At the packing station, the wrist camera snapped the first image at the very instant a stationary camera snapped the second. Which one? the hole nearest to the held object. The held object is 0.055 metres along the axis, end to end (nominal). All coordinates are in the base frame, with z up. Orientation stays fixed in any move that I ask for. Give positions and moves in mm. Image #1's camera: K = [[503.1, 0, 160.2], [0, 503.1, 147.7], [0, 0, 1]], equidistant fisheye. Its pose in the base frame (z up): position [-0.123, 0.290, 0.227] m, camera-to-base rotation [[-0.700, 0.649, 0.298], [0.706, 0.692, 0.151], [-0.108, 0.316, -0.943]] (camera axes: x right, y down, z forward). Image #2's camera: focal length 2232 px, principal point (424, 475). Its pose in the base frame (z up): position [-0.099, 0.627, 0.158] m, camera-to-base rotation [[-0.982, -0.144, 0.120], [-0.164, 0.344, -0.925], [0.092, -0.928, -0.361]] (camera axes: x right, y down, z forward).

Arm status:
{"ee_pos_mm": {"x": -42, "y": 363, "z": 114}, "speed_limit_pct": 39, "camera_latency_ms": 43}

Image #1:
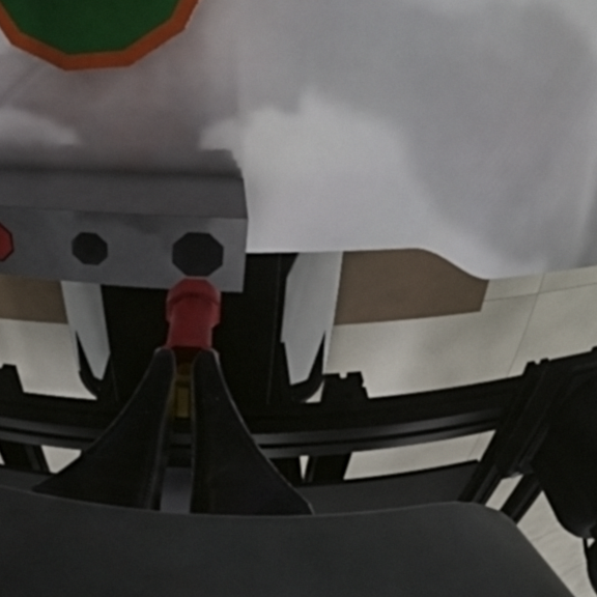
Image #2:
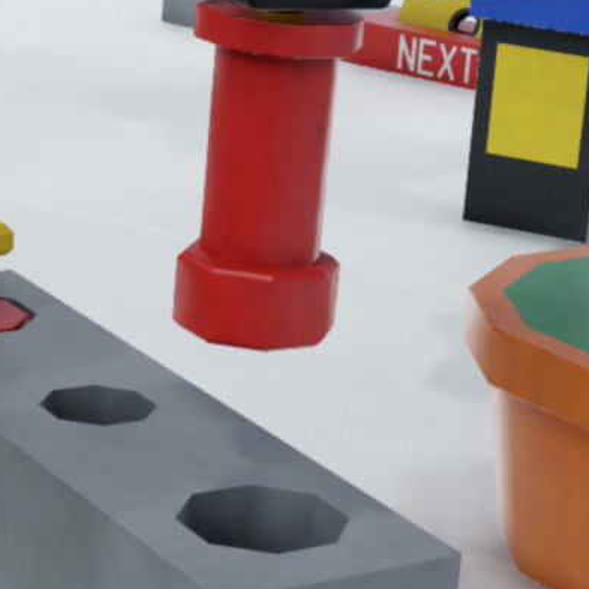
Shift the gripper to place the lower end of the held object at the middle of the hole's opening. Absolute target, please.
{"x": -44, "y": 360, "z": 88}
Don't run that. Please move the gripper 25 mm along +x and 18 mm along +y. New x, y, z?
{"x": -17, "y": 381, "z": 114}
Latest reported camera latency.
43 ms
